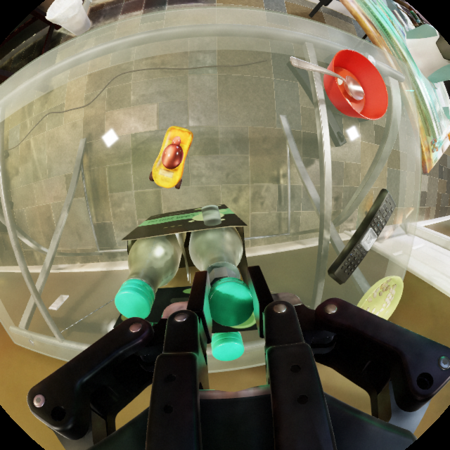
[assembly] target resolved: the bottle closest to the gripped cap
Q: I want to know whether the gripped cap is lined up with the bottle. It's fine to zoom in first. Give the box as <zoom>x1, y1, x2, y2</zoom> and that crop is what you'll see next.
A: <zoom>190, 250, 290, 350</zoom>
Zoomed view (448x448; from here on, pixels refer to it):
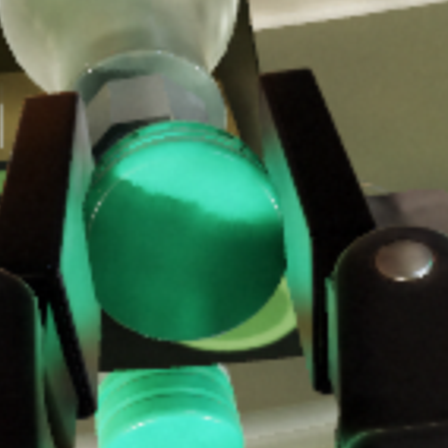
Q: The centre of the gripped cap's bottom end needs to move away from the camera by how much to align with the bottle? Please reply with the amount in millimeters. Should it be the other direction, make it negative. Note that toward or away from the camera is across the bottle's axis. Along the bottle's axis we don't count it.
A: -2.3
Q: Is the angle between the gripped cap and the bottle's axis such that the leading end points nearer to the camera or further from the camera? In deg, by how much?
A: further, 21.3 deg
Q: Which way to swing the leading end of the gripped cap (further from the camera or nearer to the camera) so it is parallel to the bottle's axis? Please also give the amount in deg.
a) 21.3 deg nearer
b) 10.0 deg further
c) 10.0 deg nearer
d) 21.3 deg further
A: a
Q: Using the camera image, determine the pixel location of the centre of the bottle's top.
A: (151, 177)
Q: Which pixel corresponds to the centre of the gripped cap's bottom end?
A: (179, 212)
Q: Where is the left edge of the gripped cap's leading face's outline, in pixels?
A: (84, 229)
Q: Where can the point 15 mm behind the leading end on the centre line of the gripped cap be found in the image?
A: (184, 247)
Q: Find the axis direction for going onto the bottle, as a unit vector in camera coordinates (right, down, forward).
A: [-0.11, -0.27, 0.96]
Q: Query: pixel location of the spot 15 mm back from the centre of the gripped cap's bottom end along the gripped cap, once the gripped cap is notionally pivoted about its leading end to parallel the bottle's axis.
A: (195, 285)
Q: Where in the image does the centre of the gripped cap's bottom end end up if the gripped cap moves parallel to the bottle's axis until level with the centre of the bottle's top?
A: (173, 186)
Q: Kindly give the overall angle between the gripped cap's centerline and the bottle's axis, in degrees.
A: 21.3 deg
